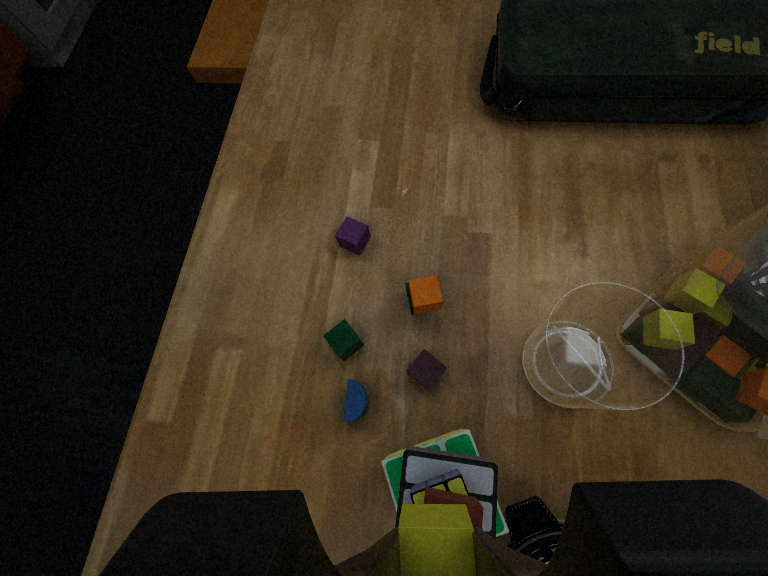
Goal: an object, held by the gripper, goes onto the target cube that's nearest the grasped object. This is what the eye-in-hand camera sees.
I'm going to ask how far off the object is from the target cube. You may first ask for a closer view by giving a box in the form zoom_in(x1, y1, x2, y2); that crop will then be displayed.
zoom_in(340, 396, 520, 576)
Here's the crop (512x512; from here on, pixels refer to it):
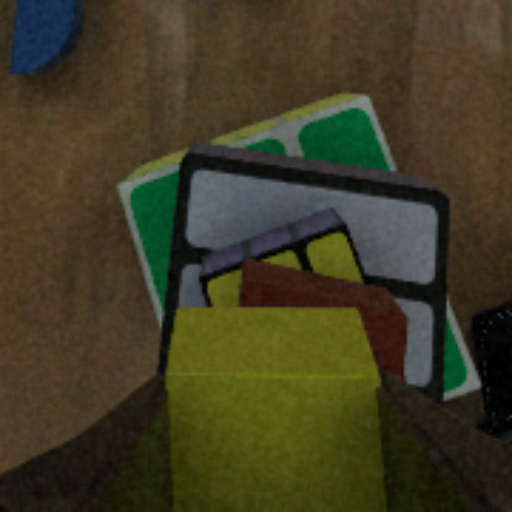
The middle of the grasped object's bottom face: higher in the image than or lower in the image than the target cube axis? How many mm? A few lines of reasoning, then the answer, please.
Leading end at (271,407), target cube at (316,390)
Gap along the axis ≈ 17.9 mm
Pushed straight on, it lands at (267,375)
Its miss has a component of 14.0 px up in the image
Scale that way ≈ 7.54 px/mm
Offset = 14.0 / 7.54 = 1.9 mm
Final answer: Higher, 1.9 mm
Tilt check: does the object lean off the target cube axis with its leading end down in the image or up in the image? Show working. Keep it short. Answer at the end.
Leading end at (271,407)
20 mm back along its center line: (276,475)
If it were straight, that would be at (276,453)
The difference has a component of 23.3 px down in the image
At about 9.74 px/mm, that's 23.3 / 9.74 = 2.4 mm
Its back end leans asin(2.4 / 20) = 7° that way, so its leading end points up in the image
Final answer: Up
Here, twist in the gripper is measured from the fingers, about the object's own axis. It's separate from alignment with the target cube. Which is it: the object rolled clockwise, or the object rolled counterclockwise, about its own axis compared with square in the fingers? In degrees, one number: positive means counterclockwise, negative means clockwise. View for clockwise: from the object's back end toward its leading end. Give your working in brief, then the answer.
Across its leading end, its midline runs from (179,406) to (365,408)
Square in the fingers, that would run from (179,408) to (364,406)
So it's rolled about 1° clockwise
Final answer: -1
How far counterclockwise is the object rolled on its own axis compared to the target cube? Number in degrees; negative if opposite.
+11
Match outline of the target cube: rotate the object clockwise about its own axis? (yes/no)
Yes
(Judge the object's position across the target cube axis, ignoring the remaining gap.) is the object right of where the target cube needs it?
no
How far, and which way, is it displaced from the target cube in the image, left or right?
7.2 mm left
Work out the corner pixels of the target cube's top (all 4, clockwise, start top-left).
(244,279), (410,315), (393,510), (219,468)
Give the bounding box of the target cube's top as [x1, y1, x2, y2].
[219, 279, 410, 510]
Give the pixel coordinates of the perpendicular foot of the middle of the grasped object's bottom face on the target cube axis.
(325,424)
